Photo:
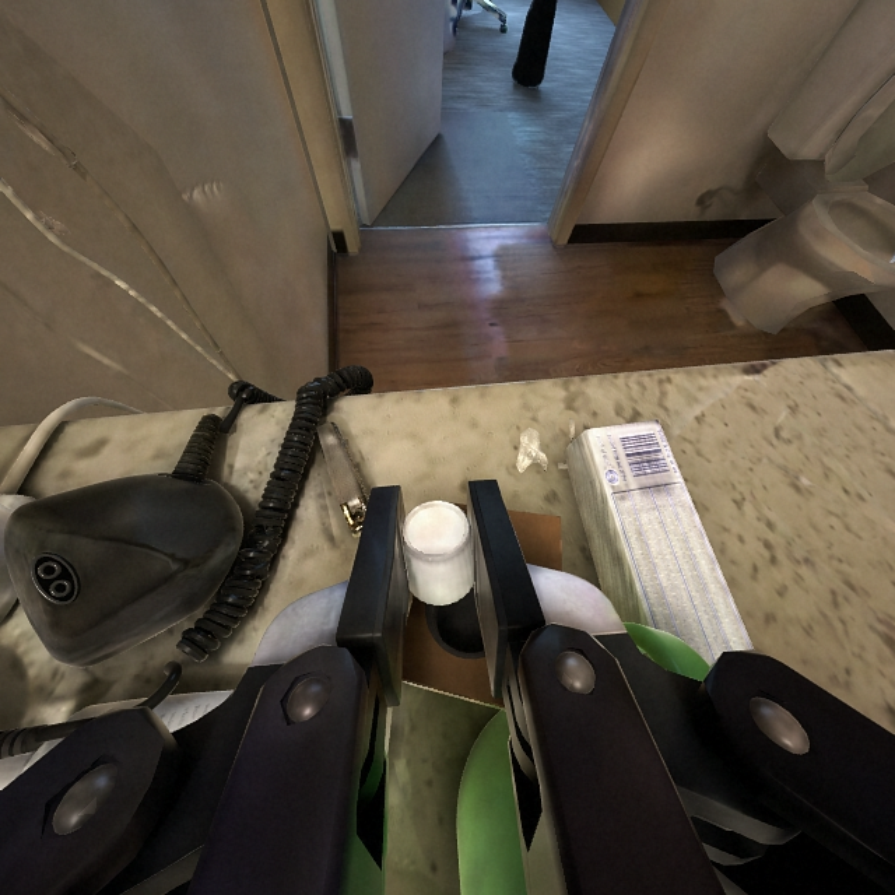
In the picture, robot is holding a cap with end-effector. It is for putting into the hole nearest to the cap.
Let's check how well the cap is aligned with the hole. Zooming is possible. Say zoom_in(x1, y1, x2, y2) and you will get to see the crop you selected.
zoom_in(340, 460, 570, 690)
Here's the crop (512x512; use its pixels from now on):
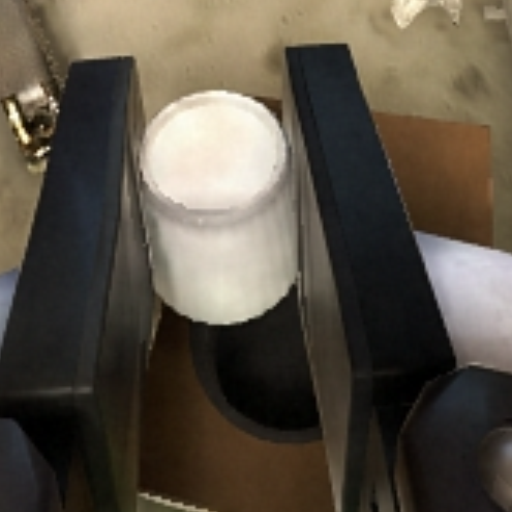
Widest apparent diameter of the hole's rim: 190 px
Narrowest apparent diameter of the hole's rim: 175 px
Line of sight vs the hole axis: 14 degrees
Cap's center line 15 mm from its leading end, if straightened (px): [201, 192]
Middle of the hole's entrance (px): [287, 327]
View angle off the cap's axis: 27 degrees
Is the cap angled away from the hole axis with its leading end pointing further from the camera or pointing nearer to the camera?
Nearer
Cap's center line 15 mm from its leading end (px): [216, 174]
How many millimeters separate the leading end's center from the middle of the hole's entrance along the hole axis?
Can't tell exactly when looking along the axis: about 0 to 11 mm. A look from the side would help.
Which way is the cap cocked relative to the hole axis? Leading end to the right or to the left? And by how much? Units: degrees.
Left, 7 degrees
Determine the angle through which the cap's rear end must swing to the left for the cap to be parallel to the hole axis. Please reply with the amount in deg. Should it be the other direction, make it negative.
7
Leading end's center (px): [222, 246]
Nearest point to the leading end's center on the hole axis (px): [283, 312]
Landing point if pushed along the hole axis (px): [229, 263]
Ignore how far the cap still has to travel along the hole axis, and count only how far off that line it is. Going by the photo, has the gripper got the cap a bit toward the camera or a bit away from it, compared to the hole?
A bit away from the camera, 9.2 mm.
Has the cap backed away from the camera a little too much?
Yes
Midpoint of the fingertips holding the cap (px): [215, 120]
